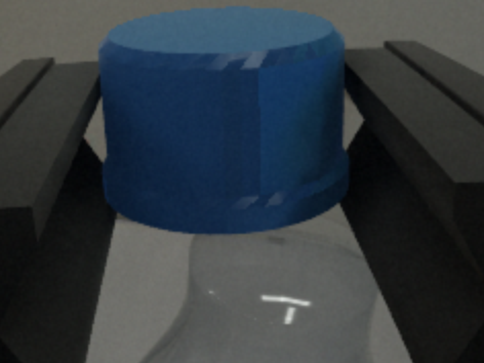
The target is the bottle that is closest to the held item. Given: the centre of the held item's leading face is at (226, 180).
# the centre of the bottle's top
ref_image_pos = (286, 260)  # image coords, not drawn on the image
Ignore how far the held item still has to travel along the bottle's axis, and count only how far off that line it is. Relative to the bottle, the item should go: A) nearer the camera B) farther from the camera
A
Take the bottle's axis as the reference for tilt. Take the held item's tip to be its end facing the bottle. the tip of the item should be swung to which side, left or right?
left
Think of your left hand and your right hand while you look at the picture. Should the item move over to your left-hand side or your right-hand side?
It should move over to the right-hand side.
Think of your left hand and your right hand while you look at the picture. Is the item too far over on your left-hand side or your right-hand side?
It's too far over on the left-hand side.
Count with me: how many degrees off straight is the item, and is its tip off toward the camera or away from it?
6 degrees, toward the camera.
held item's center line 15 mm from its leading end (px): (222, 72)
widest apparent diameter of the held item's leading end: 245 px
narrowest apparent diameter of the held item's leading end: 96 px
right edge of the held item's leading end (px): (348, 181)
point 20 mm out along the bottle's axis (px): (308, 124)
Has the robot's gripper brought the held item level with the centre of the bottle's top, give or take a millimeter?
no
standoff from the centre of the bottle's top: 7 mm
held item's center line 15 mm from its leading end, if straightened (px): (237, 76)
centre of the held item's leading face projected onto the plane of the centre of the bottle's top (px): (221, 227)
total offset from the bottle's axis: 11 mm
